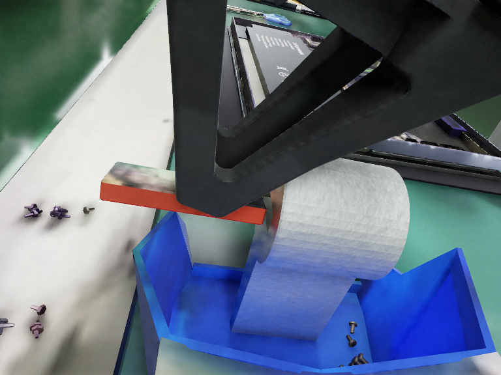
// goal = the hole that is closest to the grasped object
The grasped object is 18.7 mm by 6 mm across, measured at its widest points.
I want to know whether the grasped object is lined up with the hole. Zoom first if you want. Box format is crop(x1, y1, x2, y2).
crop(50, 20, 300, 270)
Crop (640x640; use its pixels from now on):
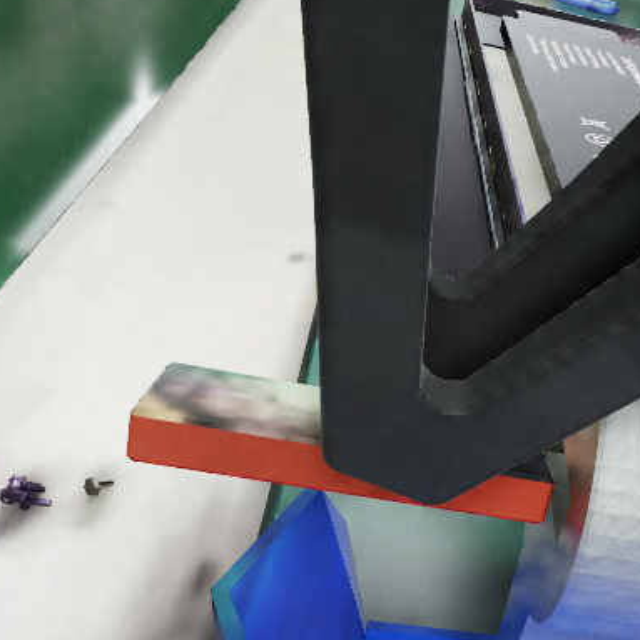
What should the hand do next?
Roll the grasped object 15° clockwise, as seen from its rear end. Then slide it straight in.
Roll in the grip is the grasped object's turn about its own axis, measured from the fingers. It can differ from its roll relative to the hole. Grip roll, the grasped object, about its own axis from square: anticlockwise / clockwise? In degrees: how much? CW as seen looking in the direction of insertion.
17° anticlockwise
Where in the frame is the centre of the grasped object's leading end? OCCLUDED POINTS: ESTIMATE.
(540, 472)
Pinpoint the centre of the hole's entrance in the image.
(557, 472)
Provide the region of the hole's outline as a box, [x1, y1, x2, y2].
[545, 406, 571, 546]
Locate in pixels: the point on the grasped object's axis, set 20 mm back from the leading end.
(380, 445)
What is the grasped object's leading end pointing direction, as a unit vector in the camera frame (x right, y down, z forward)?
[0.97, 0.17, 0.18]
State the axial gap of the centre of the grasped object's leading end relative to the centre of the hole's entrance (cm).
0.22
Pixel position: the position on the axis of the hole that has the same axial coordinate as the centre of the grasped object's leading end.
(540, 470)
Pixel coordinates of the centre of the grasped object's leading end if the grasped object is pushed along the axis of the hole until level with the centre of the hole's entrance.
(556, 474)
